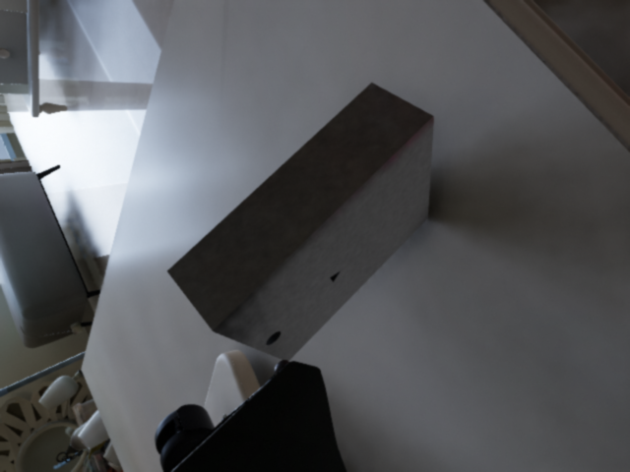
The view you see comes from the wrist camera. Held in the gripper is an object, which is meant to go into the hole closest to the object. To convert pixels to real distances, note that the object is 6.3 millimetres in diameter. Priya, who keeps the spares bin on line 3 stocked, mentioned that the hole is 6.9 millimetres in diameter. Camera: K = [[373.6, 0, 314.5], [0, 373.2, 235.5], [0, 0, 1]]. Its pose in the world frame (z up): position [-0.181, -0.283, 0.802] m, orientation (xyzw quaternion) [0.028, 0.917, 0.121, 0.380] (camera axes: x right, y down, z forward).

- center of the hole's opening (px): [273, 338]
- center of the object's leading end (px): [278, 363]
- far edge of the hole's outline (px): [275, 340]

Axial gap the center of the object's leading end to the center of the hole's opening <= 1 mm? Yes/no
no
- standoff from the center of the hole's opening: 9.5 mm
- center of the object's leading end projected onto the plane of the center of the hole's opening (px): [262, 344]

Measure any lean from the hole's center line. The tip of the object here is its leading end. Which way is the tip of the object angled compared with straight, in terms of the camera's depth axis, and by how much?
Toward the camera, 8°

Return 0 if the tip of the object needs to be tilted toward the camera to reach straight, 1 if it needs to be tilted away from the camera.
1

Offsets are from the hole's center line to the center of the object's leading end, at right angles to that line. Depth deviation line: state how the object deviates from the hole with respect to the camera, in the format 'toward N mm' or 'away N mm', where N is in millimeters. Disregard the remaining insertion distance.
toward 2.4 mm

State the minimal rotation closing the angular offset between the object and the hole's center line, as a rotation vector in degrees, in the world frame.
[3, 4, 6]

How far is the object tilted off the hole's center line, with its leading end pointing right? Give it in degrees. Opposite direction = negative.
-1

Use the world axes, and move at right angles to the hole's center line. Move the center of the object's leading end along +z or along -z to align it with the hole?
-z

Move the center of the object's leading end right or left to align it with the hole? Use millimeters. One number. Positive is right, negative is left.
4.5

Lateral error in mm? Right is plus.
-4.5 mm

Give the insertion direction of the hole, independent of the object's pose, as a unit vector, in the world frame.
[0.82, -0.57, 0.00]
